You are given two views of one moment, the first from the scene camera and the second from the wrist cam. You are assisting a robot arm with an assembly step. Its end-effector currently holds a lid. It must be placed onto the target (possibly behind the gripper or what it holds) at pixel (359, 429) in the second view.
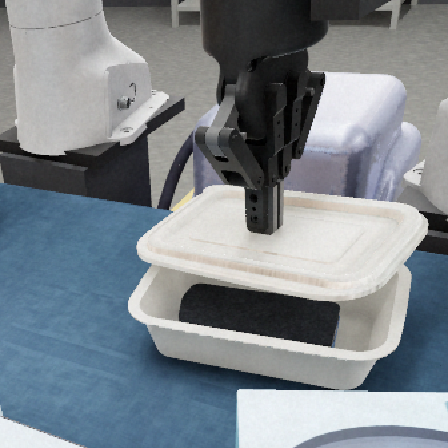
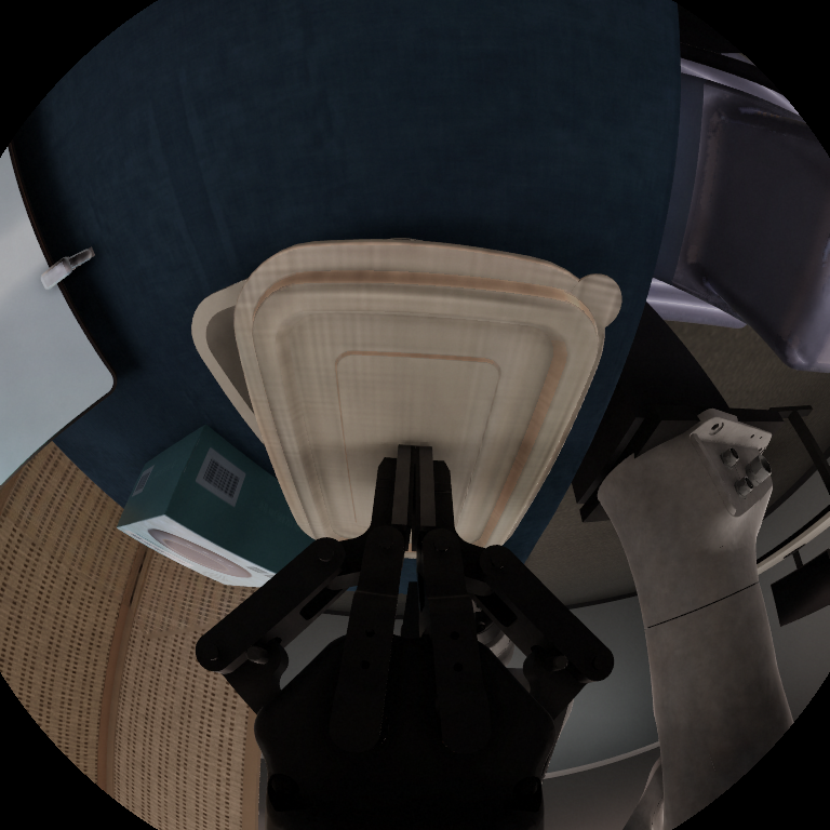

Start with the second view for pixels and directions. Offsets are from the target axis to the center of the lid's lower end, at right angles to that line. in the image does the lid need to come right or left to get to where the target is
left
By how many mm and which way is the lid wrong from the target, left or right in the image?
25.4 mm right
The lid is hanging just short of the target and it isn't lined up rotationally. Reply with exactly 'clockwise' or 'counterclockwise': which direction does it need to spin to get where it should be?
counterclockwise
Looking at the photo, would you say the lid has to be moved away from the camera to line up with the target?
Yes
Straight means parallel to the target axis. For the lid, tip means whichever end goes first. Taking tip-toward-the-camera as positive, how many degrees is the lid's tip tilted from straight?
-5 degrees
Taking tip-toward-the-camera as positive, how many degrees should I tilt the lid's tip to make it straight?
5 degrees
